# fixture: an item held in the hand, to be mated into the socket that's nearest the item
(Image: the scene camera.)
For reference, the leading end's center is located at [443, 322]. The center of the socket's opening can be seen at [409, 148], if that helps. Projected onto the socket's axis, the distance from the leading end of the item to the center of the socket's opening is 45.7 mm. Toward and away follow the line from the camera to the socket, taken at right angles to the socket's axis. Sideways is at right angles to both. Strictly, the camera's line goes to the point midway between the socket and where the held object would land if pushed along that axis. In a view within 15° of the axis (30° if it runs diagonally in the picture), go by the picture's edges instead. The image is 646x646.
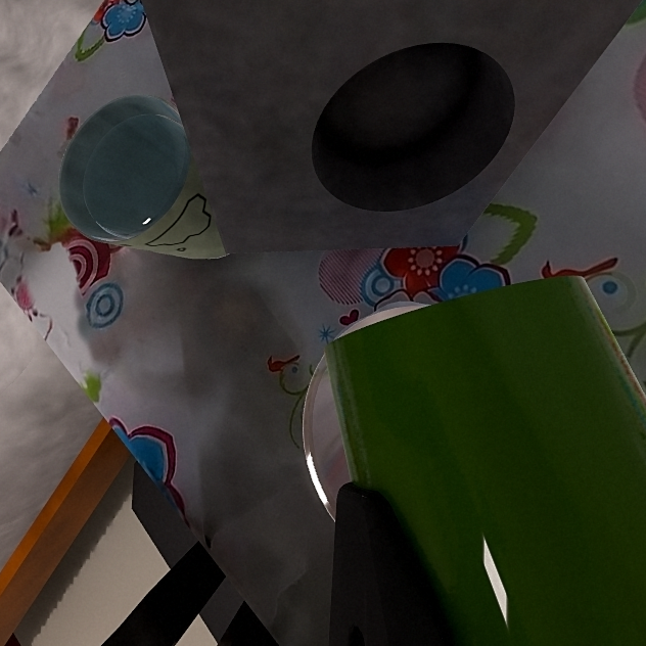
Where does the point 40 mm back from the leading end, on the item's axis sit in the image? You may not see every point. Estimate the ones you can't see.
[524, 557]
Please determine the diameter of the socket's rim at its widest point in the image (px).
215 px
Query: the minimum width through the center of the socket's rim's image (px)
152 px
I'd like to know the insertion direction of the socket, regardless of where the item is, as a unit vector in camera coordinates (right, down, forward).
[-0.11, -0.85, 0.52]
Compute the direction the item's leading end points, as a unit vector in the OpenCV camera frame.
[-0.22, -0.90, 0.37]
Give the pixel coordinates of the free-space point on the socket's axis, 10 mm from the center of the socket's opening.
[418, 175]
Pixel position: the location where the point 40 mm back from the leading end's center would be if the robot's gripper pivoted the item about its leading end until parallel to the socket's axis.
[518, 579]
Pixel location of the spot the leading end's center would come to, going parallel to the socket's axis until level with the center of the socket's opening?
[398, 169]
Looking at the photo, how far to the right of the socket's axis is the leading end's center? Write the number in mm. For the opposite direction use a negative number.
-4.4
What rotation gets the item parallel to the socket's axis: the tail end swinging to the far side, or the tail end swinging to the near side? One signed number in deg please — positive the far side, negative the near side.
-11
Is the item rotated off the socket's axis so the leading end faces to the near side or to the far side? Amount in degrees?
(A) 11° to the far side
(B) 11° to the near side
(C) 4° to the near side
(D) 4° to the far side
B
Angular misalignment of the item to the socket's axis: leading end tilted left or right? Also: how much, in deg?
Left, 3°
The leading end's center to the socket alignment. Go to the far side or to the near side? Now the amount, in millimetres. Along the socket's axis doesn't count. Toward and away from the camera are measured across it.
Near side, 5.9 mm
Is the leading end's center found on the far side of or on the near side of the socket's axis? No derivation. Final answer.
Far side
